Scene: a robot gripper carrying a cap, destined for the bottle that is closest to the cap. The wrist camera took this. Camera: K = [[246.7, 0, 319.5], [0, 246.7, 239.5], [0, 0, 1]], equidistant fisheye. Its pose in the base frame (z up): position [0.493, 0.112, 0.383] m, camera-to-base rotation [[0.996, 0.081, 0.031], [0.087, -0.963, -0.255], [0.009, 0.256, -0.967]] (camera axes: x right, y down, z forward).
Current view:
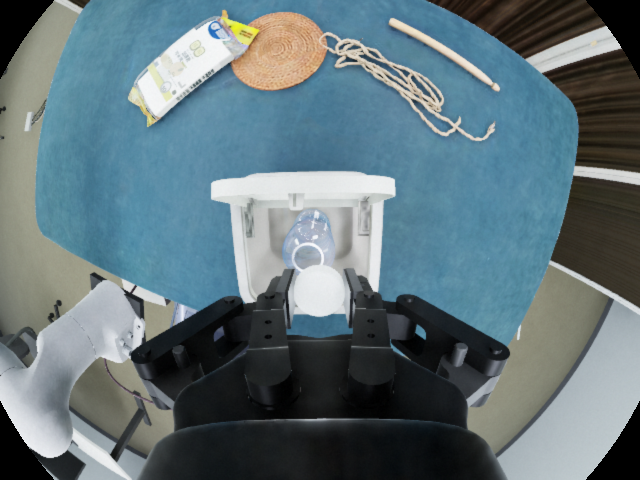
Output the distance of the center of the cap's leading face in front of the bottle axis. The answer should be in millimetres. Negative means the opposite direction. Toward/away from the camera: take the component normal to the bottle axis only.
+7
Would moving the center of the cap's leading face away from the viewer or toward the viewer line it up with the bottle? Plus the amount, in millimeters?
Away, 7 mm
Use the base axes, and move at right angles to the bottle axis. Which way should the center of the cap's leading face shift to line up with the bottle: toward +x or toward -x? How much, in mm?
-x, 10 mm
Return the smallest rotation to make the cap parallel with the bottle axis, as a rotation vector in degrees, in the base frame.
[0, 0, 0]
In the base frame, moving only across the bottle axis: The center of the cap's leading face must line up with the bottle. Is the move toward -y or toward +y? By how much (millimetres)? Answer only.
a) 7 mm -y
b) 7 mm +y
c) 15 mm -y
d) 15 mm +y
a
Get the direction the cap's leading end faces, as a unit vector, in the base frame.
[0.00, 0.01, -1.00]
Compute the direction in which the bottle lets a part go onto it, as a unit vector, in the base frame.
[0.00, 0.00, -1.00]
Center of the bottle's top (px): (307, 258)
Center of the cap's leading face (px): (319, 287)
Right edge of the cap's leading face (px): (344, 288)
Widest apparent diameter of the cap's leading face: 50 px
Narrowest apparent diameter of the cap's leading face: 44 px
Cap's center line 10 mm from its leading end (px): (319, 295)
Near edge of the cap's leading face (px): (320, 264)
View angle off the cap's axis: 26°
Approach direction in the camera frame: [-0.01, -0.26, 0.97]
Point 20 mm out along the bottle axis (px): (306, 266)
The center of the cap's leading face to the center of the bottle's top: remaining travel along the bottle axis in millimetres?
Unclear at this size: probably 64 to 88 mm. A closer look would settle it.
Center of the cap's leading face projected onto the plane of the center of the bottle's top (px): (318, 251)
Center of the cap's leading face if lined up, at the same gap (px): (303, 296)
